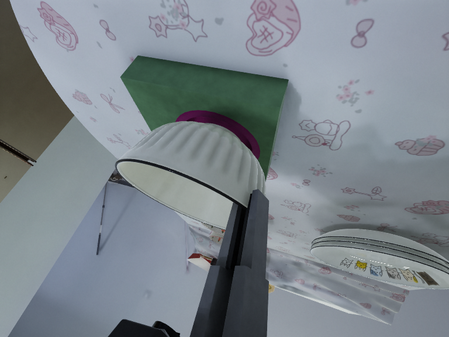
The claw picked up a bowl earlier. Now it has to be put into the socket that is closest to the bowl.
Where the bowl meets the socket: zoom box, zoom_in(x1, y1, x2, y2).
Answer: zoom_in(140, 0, 400, 260)
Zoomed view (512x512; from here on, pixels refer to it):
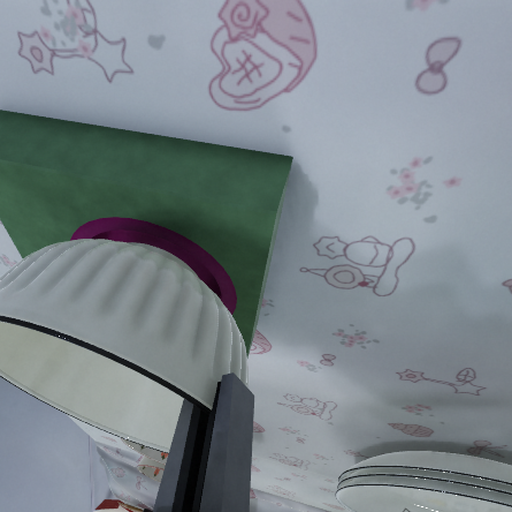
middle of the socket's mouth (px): [150, 282]
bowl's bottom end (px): [155, 277]
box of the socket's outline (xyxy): [83, 230, 221, 323]
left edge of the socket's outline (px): [83, 252]
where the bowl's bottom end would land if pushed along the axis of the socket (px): [167, 249]
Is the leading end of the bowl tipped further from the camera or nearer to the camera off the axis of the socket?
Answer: nearer
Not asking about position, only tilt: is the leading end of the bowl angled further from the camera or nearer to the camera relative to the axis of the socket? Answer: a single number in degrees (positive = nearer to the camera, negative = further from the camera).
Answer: 3
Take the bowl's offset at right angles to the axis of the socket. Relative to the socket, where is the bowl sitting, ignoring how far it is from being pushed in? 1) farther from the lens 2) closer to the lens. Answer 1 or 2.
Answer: 2
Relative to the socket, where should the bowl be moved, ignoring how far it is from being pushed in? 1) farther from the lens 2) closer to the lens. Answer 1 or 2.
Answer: 1
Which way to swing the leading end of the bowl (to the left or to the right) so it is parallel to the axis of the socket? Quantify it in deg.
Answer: 2 degrees left
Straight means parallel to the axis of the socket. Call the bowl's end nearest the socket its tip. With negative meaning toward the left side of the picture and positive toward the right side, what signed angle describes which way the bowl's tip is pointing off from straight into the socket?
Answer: +2°
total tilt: 3 degrees
